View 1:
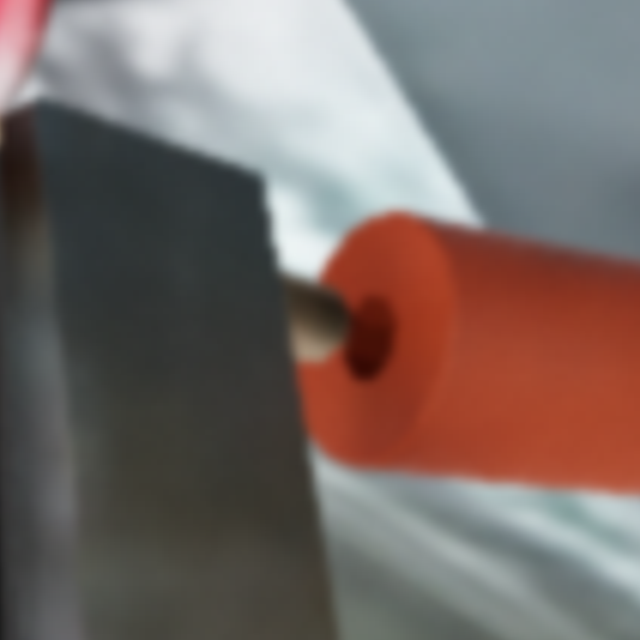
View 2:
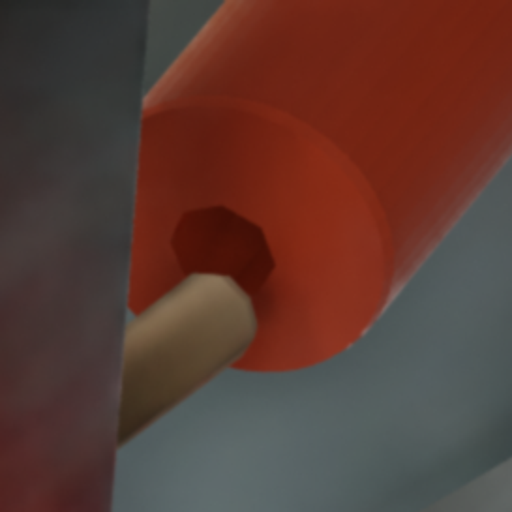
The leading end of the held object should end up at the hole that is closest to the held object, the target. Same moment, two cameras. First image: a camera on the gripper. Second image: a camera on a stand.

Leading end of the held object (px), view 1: [327, 328]
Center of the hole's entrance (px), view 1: [369, 337]
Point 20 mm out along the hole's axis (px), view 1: [163, 299]
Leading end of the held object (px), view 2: [231, 304]
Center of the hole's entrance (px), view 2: [220, 253]
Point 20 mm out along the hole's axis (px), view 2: [41, 469]
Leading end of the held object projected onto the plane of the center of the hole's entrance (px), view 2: [253, 278]
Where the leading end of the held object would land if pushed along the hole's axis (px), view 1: [351, 332]
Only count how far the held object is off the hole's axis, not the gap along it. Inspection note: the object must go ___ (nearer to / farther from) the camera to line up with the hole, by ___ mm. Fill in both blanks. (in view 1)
Nearer to, 2.9 mm
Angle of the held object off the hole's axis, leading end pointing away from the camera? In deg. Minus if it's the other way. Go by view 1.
+14.0
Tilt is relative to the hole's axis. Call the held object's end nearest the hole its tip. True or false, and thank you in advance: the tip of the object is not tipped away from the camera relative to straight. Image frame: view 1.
False
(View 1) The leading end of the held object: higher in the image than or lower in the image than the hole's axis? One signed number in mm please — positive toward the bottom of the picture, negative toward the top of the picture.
-0.1
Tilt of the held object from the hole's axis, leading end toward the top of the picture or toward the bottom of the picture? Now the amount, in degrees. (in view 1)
Down, 6.7°
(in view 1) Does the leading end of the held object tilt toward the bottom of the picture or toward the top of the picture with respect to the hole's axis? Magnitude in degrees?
Down, 6.7°
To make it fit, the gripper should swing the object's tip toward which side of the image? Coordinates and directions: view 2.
Left
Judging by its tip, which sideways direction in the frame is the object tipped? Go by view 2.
Right
